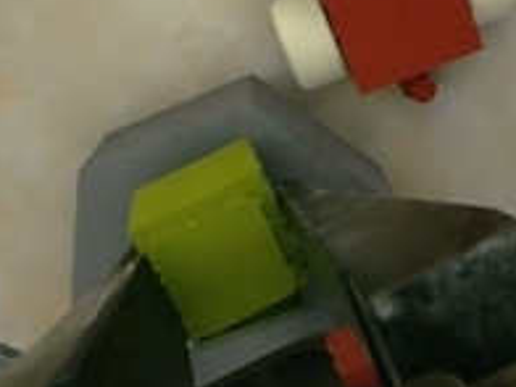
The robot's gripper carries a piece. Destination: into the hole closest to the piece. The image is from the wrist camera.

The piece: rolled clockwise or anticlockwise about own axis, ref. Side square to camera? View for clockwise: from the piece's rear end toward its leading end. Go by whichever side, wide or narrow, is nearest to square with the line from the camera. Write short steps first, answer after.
Across its leading end, its midline runs from (161, 241) to (271, 187)
Square to the camera, that would run from (155, 225) to (275, 203)
So it's rolled about 17° anticlockwise
Final answer: Anticlockwise
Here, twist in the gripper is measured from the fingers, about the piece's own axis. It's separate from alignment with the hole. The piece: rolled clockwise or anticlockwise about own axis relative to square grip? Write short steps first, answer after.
Across its leading end, its midline runs from (161, 241) to (271, 187)
Square in the fingers, that would run from (160, 239) to (272, 189)
So it's rolled about 2° anticlockwise
Final answer: Anticlockwise
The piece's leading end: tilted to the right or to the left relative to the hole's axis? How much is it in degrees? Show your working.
Leading end at (216, 214)
20 mm back along its center line: (223, 260)
If it were straight, that would be at (208, 261)
The difference has a component of 14.5 px to the right
At about 4.44 px/mm, that's 14.5 / 4.44 = 3.3 mm
Its rear end leans asin(3.3 / 20) = 9° that way, so its leading end points to the left
Final answer: 9 degrees left
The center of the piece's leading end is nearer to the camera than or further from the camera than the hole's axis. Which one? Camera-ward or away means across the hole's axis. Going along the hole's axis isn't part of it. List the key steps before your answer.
Leading end at (216, 214), hole at (229, 276)
Gap along the axis ≈ 5.6 mm
Pushed straight in, it lands at (218, 203)
Its miss has a component of 70.7 px nearer to the camera
Scale that way ≈ 3.31 px/mm
Offset = 70.7 / 3.31 = 21.4 mm
Final answer: Nearer
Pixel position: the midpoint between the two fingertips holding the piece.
(234, 267)
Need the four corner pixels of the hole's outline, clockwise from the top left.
(152, 247), (259, 206), (305, 305), (200, 343)
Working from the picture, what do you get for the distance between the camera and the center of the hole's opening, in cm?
16.6 cm
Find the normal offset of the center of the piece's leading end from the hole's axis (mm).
22.2
